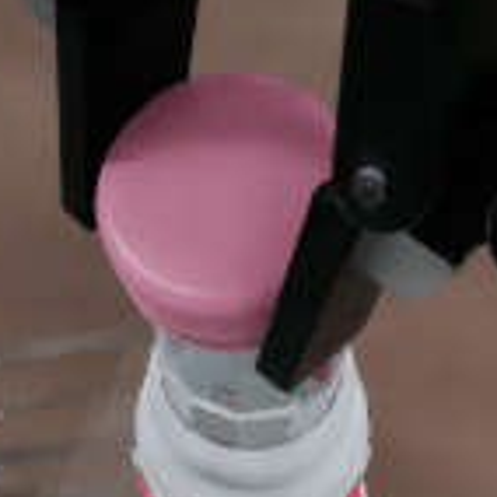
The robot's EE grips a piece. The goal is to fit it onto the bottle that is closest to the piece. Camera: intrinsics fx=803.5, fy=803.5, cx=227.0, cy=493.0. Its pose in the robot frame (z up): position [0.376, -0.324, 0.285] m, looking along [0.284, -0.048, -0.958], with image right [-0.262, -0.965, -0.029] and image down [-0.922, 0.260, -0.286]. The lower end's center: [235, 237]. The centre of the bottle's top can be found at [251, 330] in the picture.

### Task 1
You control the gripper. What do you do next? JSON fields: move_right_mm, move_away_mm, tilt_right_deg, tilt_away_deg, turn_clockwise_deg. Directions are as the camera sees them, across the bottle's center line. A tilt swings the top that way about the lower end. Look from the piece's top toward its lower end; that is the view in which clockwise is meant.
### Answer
{"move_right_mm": 2.4, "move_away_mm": -11.5, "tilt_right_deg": 6, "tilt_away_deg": 8, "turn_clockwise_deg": 0}

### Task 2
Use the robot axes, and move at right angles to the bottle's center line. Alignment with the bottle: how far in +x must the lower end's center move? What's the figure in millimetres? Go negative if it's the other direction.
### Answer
-11.7

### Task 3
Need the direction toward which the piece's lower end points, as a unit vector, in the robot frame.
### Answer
[0.11, -0.14, -0.98]

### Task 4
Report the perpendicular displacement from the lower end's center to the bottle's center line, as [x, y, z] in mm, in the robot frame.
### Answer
[-11.7, 0.6, 0.0]

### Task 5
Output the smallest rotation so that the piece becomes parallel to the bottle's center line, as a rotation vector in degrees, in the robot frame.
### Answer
[8, 6, 0]
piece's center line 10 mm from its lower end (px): [227, 207]
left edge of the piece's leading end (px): [118, 246]
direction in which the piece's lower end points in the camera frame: [0.13, 0.15, 0.98]
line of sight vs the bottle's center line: 28°
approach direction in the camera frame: [0.03, 0.29, 0.96]
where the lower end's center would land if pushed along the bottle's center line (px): [237, 273]
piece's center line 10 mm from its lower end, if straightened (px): [234, 199]
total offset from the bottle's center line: 11.7 mm
